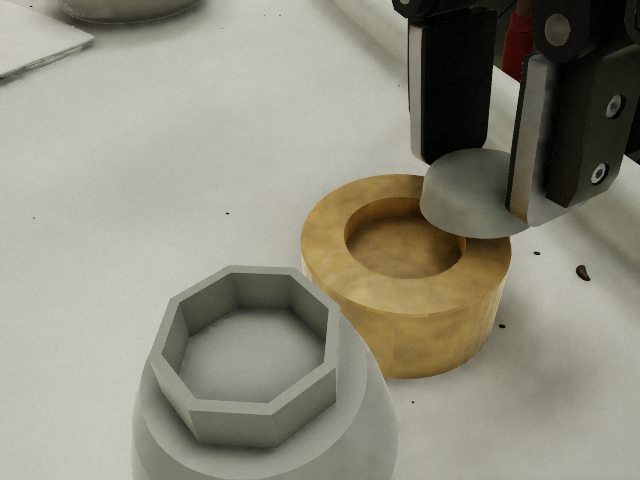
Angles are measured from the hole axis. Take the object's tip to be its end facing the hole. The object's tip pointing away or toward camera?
toward
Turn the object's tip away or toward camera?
away
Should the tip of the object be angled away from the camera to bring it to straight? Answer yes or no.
yes
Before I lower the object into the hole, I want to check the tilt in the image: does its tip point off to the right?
Yes
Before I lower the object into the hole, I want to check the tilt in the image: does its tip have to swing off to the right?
No
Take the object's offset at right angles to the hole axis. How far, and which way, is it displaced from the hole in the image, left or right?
17.3 mm right
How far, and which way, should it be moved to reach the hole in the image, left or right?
17.3 mm left
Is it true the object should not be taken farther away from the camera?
Yes
